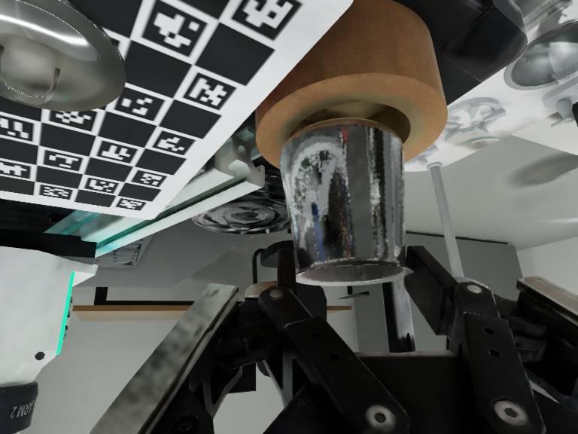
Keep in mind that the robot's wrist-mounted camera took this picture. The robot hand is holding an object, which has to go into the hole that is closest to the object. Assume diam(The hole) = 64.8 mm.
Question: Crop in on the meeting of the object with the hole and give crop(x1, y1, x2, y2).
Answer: crop(180, 0, 500, 320)
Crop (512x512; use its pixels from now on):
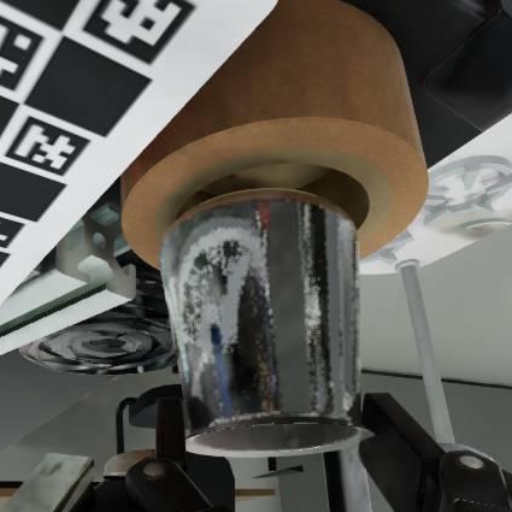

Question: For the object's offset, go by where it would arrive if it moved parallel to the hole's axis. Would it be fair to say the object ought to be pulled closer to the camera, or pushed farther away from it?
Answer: pushed

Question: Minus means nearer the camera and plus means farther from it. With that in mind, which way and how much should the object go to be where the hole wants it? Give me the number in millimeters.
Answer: +4.6 mm

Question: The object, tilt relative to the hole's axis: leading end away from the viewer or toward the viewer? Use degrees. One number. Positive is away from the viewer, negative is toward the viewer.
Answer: 1

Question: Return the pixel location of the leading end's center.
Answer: (254, 237)

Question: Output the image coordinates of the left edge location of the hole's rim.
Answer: (176, 236)

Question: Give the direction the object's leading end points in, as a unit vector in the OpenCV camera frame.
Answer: [-0.02, -0.94, 0.34]

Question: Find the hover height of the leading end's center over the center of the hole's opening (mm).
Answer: 6.9 mm

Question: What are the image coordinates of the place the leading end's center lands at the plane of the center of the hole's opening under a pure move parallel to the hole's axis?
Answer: (253, 218)

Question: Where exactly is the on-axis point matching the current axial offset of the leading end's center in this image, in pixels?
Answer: (271, 241)
